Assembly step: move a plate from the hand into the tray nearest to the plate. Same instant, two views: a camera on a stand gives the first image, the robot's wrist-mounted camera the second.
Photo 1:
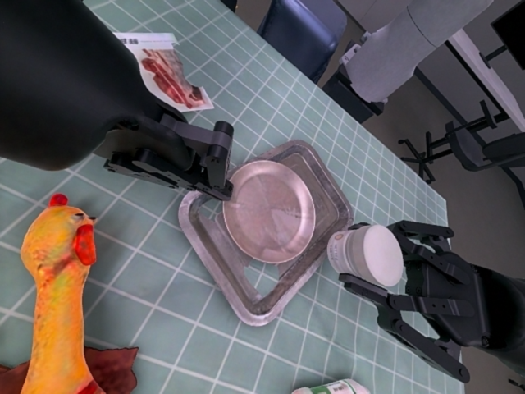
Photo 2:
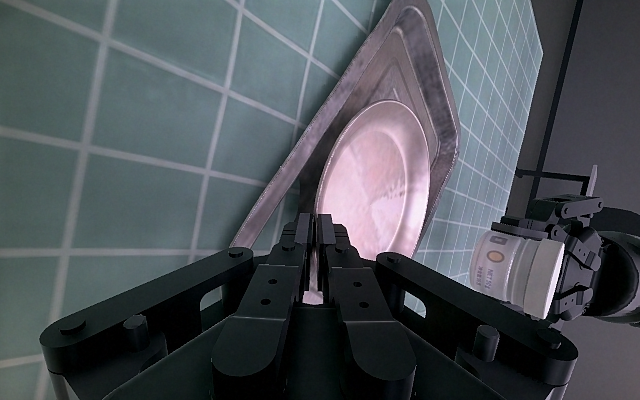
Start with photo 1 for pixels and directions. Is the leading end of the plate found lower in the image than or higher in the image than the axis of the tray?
higher
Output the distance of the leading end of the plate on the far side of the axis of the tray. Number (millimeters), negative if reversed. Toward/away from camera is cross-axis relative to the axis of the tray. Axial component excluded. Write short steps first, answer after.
Photo 1: leading end at (270, 209), tray at (285, 212)
Photo 2: leading end at (369, 204), tray at (385, 193)
Let g be the gap along the axis, d the offset away from photo 1's camera, and s the offset downward in photo 1
s ≈ -11.1 mm
In photo 1 it looks -17.9 mm out along the axis: 0.55 g + 0.83 d + 0.03 s = -17.9
In photo 2 it looks -8.8 mm out along the axis: 0.86 g + 0.34 d + 0.37 s = -8.8
Solving: g = 3.9 mm, d = -23.8 mm
Answer: -23.8
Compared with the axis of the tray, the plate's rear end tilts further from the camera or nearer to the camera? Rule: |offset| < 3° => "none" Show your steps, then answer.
Leading end at (270, 209)
10 mm back along its center line: (274, 208)
If it were straight, that would be at (274, 208)
The difference has a component of 0.1 px further from the camera
At about 0.64 px/mm, that's 0.1 / 0.64 = 0.2 mm
Its rear end leans asin(0.2 / 10) = 1° that way, so its leading end points nearer to the camera
Answer: none
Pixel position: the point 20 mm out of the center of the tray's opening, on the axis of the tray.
(293, 209)
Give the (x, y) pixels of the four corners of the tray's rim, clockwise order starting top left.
(179, 205), (302, 141), (352, 216), (257, 324)
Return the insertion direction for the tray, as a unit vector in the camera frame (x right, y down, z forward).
[-0.40, 0.27, 0.88]
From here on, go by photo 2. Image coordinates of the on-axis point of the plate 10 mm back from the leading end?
(382, 207)
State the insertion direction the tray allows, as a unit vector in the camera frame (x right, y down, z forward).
[-0.73, -0.19, 0.66]
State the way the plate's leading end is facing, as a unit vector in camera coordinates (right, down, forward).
[-0.74, -0.18, 0.65]
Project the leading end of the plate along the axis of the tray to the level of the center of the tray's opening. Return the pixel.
(365, 203)
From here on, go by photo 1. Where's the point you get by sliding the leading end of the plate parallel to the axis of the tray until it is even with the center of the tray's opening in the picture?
(269, 210)
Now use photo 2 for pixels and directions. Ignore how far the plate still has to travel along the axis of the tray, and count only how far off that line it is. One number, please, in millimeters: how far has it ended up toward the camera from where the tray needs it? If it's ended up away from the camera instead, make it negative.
+23.8 mm
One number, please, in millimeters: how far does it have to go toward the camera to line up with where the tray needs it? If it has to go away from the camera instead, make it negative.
-23.8 mm
